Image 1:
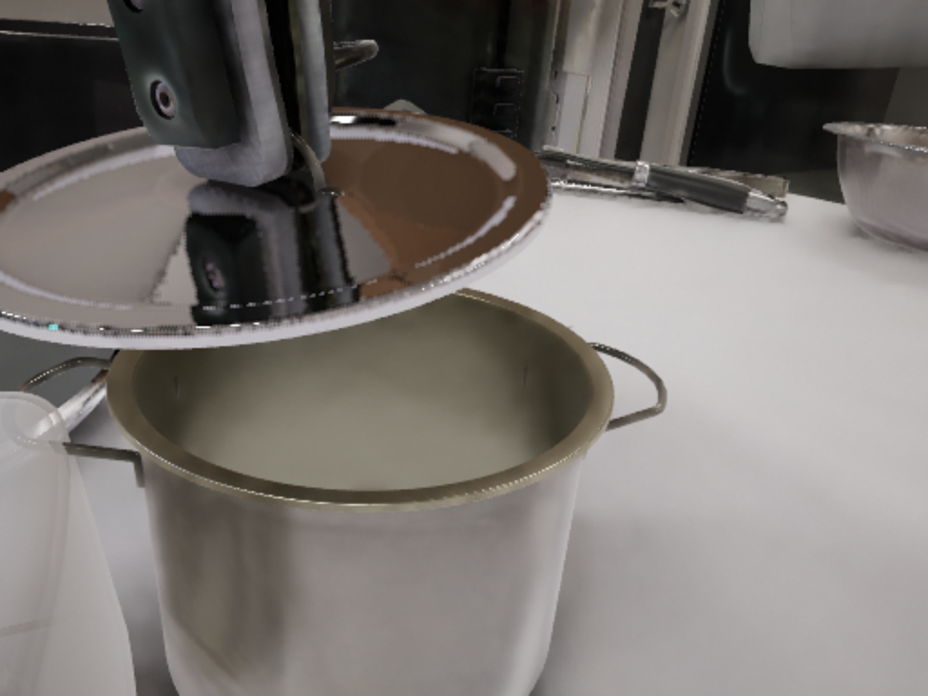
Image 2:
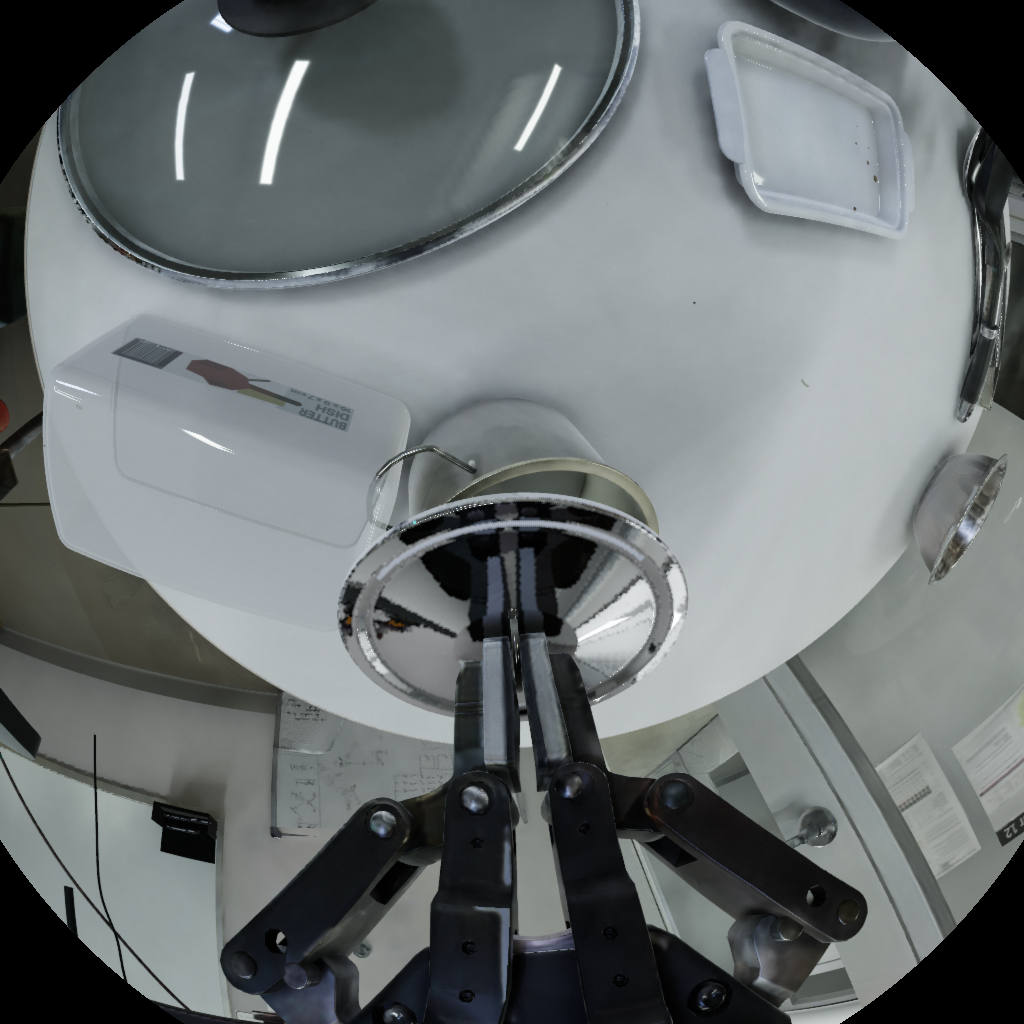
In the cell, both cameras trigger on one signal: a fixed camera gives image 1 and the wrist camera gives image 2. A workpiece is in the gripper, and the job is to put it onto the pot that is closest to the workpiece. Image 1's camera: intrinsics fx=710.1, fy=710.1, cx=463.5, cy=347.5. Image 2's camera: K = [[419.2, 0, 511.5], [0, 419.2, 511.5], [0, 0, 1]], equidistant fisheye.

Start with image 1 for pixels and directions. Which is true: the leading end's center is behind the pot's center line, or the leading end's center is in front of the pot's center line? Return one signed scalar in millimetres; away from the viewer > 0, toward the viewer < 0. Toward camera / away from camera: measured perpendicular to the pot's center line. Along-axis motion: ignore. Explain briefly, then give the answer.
Image 1: leading end at (265, 197), pot at (372, 355)
Image 2: leading end at (515, 638), pot at (538, 579)
Let g be the gap along the axis, d the offset away from image 1's camera, and s the offset to the right in image 1
s ≈ -19.7 mm
In image 1 it looks 27.2 mm out along the axis: 0.9 g + 0.43 d + 0.03 s = 27.2
In image 2 it looks -12.4 mm across the axis (right is positive): 0.87 d + 0.49 s = -12.4
Solving: g = 32.4 mm, d = -3.2 mm
Answer: -3.2
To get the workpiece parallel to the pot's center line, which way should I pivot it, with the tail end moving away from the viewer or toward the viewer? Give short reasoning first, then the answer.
Leading end at (265, 197)
10 mm back along its center line: (255, 140)
If it were straight, that would be at (262, 139)
The difference has a component of 1.3 px toward the viewer
At about 1.08 px/mm, that's 1.3 / 1.08 = 1.2 mm
Its tail end leans asin(1.2 / 10) = 7° that way, so its leading end points away from the viewer
Answer: Away
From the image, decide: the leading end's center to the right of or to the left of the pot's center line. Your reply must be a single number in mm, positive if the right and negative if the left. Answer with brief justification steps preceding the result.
Leading end at (265, 197), pot at (372, 355)
Gap along the axis ≈ 32.5 mm
Pushed straight on, it lands at (271, 363)
Its miss has a component of 100.7 px to the left
Scale that way ≈ 5.11 px/mm
Offset = 100.7 / 5.11 = 19.7 mm
Answer: -19.7
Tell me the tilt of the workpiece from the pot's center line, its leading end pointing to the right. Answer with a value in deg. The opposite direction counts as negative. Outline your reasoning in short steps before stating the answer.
Leading end at (265, 197)
10 mm back along its center line: (255, 140)
If it were straight, that would be at (262, 139)
The difference has a component of 7.2 px to the left
At about 6.15 px/mm, that's 7.2 / 6.15 = 1.2 mm
Its tail end leans asin(1.2 / 10) = 7° that way, so its leading end points to the right
Answer: 7
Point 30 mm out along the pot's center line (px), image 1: (376, 210)
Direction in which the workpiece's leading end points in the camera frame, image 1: [0.02, 0.84, 0.54]
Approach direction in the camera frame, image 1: [-0.08, 0.91, 0.42]
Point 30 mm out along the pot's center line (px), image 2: (564, 643)
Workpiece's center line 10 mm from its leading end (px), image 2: (517, 667)
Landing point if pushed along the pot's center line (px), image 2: (493, 564)
